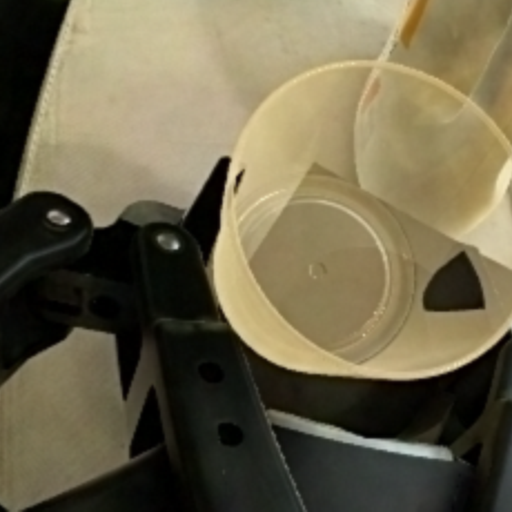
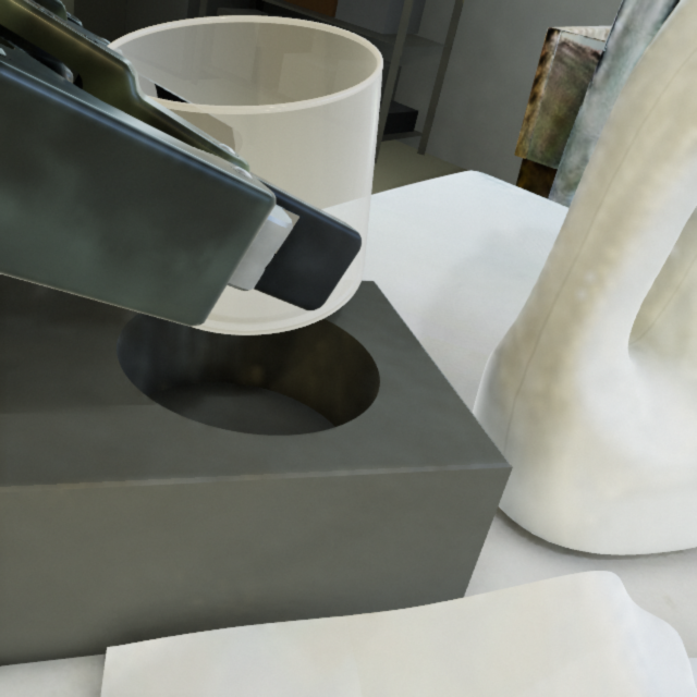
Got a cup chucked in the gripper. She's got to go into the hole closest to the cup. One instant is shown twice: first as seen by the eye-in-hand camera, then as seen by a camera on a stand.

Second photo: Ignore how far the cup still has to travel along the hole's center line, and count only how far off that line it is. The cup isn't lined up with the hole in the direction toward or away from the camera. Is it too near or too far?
Too far
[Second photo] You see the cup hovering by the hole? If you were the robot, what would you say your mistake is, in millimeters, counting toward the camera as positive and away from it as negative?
-28.0 mm
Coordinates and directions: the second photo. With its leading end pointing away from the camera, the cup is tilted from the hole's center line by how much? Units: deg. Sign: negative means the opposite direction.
7
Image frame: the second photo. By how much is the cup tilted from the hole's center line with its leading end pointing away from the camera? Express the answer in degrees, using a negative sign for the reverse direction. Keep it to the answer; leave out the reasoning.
7
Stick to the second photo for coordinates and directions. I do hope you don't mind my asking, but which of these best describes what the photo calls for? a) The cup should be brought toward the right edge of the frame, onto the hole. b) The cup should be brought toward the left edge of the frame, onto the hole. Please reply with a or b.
a
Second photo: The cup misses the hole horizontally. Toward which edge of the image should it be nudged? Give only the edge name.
right
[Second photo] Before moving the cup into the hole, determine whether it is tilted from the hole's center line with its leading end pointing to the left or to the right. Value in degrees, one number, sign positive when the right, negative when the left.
10
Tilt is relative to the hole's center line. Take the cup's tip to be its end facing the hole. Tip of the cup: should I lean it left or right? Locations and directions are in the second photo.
Left.
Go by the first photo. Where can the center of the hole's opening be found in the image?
(380, 339)
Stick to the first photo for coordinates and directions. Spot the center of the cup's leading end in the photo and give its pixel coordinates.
(316, 271)
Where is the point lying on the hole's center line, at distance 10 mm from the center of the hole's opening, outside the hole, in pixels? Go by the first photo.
(394, 328)
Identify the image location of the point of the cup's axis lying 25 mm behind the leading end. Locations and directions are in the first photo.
(343, 250)
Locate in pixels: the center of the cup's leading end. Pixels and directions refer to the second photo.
(253, 276)
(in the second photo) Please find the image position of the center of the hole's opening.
(252, 356)
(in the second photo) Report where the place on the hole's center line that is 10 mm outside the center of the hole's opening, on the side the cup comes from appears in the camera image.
(258, 321)
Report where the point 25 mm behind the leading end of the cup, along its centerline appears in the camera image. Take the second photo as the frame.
(248, 193)
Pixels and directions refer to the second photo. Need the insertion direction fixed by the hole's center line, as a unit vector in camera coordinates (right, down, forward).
[-0.20, 0.85, 0.48]
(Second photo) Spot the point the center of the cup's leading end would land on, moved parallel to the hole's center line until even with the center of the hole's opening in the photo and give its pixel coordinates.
(248, 303)
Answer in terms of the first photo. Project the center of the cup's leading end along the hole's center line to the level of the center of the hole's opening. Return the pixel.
(307, 283)
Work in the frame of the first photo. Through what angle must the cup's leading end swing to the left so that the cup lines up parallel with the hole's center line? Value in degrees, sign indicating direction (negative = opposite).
2
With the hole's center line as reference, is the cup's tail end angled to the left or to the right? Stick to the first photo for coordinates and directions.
left
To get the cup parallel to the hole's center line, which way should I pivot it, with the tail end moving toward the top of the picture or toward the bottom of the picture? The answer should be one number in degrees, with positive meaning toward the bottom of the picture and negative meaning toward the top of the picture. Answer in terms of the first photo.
-13
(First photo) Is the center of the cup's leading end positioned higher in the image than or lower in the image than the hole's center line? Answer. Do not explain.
higher
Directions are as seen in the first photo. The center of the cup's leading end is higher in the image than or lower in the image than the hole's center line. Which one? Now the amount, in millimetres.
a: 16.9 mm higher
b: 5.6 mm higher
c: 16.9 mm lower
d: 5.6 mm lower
a
